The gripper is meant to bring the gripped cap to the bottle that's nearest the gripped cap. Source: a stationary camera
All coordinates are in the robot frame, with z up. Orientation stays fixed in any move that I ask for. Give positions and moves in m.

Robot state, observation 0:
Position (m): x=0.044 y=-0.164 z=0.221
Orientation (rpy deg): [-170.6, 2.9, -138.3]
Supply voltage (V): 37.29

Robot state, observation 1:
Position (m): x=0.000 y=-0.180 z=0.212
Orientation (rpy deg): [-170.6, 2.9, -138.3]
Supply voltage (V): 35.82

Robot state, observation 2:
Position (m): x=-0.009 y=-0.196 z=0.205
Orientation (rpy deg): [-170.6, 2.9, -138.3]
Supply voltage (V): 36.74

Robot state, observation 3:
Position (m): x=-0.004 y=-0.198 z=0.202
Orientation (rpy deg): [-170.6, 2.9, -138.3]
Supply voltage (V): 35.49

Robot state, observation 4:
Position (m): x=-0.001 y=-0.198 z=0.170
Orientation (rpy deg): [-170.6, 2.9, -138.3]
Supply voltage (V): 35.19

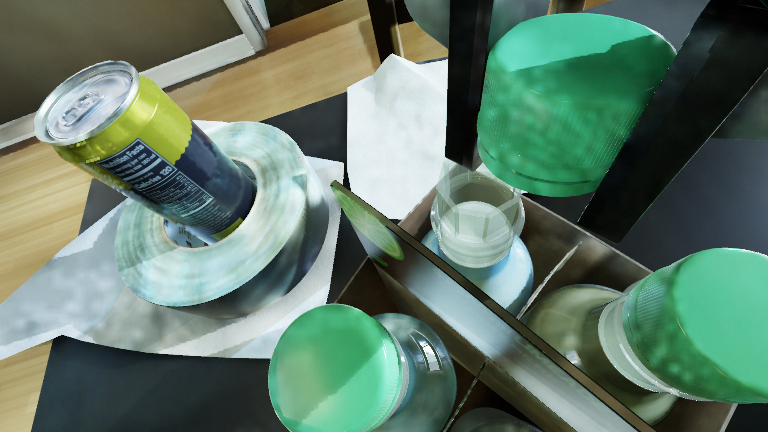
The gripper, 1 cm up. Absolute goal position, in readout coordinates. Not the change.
x=-0.001 y=-0.198 z=0.180
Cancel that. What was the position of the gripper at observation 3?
x=-0.004 y=-0.198 z=0.202
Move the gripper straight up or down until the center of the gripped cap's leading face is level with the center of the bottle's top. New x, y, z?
x=-0.001 y=-0.198 z=0.154
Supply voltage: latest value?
35.19 V
